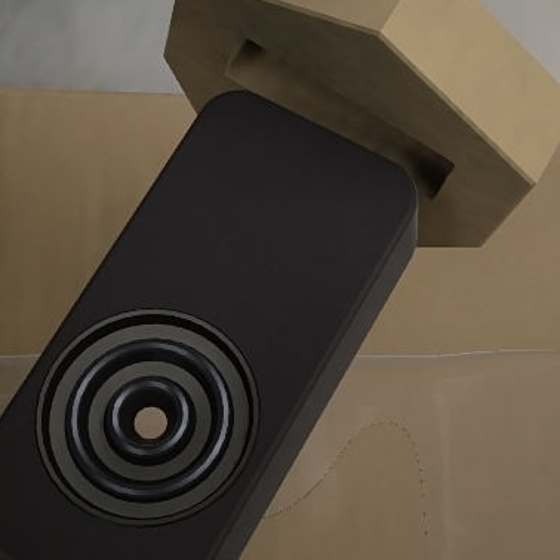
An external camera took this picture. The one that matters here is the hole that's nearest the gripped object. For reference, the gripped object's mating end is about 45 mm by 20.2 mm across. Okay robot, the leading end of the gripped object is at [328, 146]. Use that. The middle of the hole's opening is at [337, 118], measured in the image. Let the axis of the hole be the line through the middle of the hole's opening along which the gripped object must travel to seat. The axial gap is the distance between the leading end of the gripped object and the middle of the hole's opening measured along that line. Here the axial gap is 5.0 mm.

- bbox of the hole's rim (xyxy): [223, 31, 458, 200]
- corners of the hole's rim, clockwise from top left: [236, 31], [458, 164], [432, 200], [223, 74]
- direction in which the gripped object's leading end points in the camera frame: [0.48, -0.78, 0.41]
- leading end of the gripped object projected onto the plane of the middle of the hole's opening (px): [342, 125]
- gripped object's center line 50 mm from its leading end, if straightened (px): [189, 371]

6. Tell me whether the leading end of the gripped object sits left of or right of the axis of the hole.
right

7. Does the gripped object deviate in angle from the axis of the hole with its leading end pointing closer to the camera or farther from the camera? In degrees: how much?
farther, 1.3°

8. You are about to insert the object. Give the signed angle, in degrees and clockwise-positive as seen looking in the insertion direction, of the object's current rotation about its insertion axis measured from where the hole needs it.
-11.8°

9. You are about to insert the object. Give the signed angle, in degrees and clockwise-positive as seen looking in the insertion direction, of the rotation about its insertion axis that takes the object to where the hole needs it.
+11.8°

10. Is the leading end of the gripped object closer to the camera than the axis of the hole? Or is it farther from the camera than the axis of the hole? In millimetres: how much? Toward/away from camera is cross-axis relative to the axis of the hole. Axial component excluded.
farther, 1.9 mm

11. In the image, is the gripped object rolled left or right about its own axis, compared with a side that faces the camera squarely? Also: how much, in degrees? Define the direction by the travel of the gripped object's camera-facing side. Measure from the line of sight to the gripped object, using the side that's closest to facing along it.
left, 13.7°
